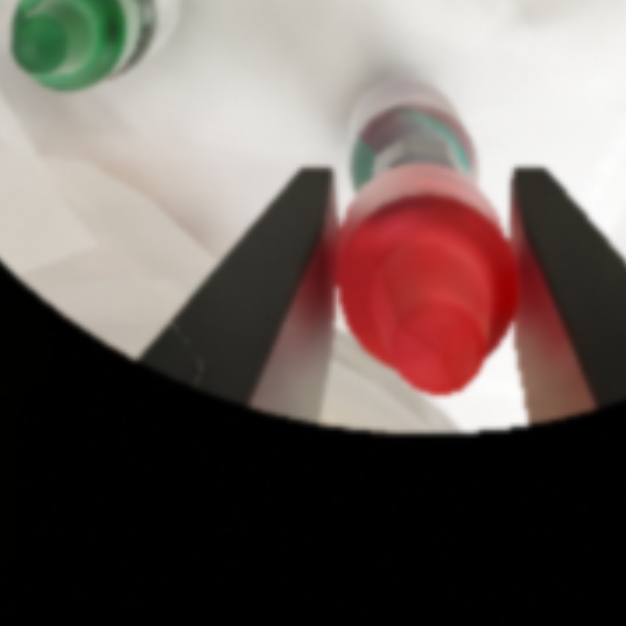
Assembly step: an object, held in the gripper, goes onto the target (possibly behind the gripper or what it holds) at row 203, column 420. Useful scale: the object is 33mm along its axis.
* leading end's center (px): (422, 247)
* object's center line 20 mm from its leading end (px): (424, 303)
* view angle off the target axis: 16°
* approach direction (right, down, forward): [0.02, -0.29, 0.96]
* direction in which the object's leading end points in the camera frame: [0.04, -0.28, 0.96]
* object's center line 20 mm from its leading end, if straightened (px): (427, 306)
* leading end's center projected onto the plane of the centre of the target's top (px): (415, 172)
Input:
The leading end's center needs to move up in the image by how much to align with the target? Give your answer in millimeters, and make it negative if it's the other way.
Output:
-5.1
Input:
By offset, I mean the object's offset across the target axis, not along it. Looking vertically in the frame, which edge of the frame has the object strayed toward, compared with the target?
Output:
The top edge
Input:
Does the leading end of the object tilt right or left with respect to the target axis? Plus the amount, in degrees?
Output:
1° right
